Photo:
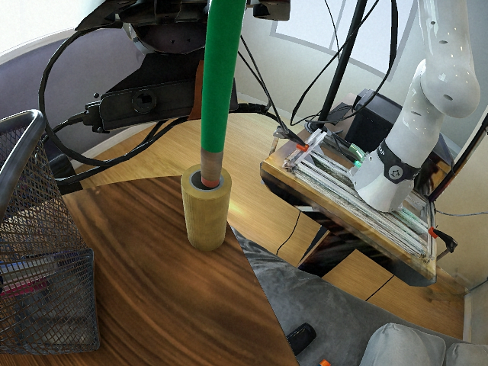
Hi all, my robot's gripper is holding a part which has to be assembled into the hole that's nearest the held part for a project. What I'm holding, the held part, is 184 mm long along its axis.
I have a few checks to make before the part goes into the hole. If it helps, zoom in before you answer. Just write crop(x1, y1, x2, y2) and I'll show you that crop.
crop(160, 110, 270, 220)
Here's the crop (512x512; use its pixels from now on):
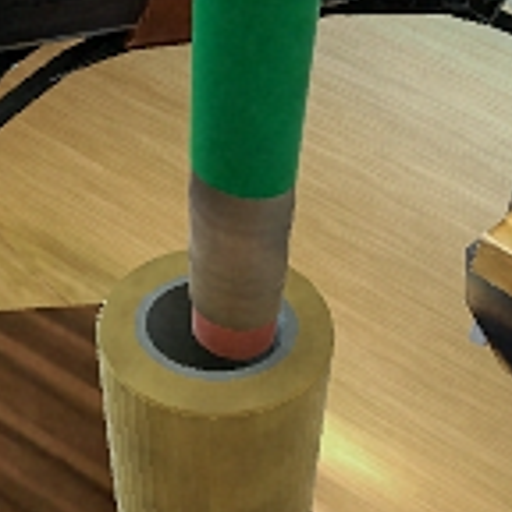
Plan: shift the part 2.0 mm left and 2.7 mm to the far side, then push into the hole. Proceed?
Not yet. Swing the part's upper end 8.4° to the far side, pivoting on its lower end. Then make that move, and guide it straight in.
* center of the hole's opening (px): [215, 322]
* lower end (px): [233, 333]
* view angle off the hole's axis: 45.1°
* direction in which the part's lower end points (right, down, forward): [-0.17, 0.58, 0.79]
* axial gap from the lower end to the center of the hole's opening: 1.1 mm
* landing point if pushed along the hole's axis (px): [233, 340]
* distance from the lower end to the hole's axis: 3.3 mm
